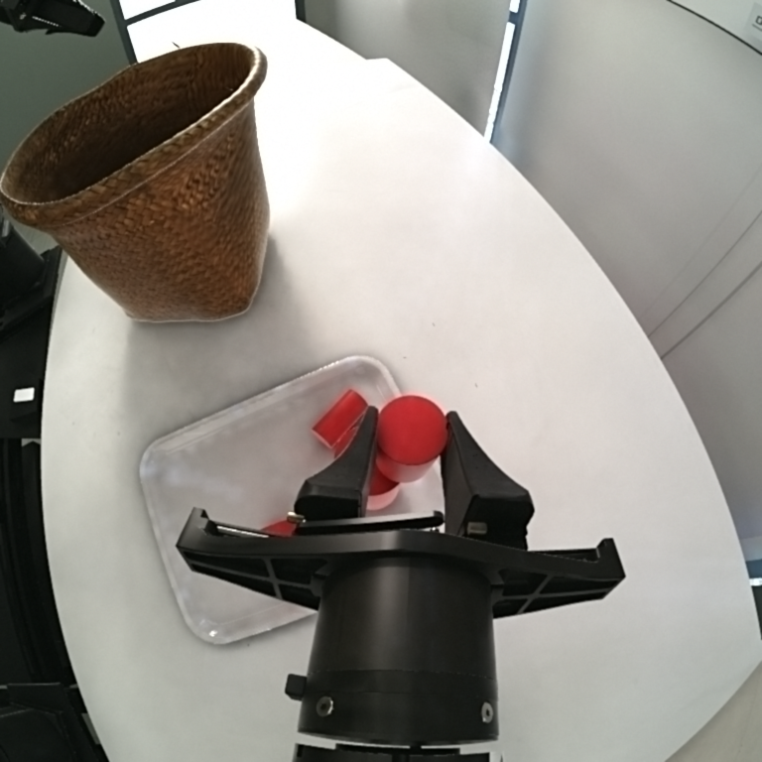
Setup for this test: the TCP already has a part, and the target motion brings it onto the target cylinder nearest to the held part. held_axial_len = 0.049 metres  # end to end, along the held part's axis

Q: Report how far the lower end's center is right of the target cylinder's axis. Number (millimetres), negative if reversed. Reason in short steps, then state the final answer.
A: Lower end at [404, 454], target cylinder at [371, 458]
Gap along the axis ≈ 4.5 mm
Pushed straight on, it lands at [403, 455]
Its miss has a component of 32.6 px right
Scale that way ≈ 1.67 px/mm
Offset = 32.6 / 1.67 = 19.5 mm
=> +19.5
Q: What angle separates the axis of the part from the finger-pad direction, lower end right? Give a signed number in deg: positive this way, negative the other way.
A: 0
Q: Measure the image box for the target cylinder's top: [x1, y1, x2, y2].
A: [333, 423, 408, 495]
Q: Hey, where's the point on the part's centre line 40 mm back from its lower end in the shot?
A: [410, 434]
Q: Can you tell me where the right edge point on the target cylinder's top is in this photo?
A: [409, 458]
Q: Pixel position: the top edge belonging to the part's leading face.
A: [403, 426]
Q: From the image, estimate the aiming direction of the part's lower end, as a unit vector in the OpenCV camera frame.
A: [-0.02, 0.42, 0.91]
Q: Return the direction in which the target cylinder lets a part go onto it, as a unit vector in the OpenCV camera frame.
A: [-0.02, 0.43, 0.90]
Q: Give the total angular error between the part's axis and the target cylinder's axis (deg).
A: 0 deg
